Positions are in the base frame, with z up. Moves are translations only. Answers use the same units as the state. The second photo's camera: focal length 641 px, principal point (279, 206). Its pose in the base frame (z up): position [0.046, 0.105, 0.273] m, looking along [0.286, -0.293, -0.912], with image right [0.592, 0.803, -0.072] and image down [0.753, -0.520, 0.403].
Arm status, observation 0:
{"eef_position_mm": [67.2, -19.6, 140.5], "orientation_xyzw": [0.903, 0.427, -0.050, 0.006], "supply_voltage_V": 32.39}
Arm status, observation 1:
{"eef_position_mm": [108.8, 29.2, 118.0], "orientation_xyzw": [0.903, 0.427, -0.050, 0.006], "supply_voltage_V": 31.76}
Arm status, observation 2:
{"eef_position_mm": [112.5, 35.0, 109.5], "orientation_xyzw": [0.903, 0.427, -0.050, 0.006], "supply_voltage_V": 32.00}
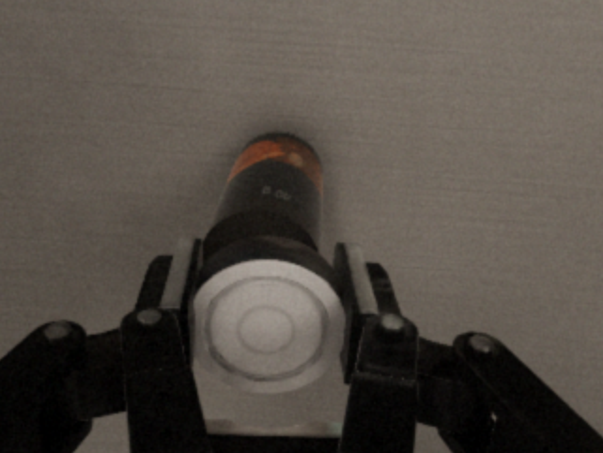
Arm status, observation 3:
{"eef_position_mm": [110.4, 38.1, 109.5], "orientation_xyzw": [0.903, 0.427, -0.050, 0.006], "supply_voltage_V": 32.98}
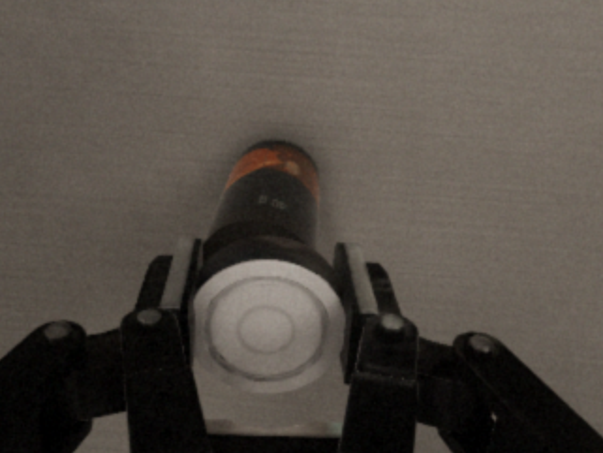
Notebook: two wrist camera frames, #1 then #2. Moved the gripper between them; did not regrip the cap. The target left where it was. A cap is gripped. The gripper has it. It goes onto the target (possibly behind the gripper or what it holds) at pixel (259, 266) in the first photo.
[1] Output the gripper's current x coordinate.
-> 110.4 mm
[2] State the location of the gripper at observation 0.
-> [67.2, -19.6, 140.5]
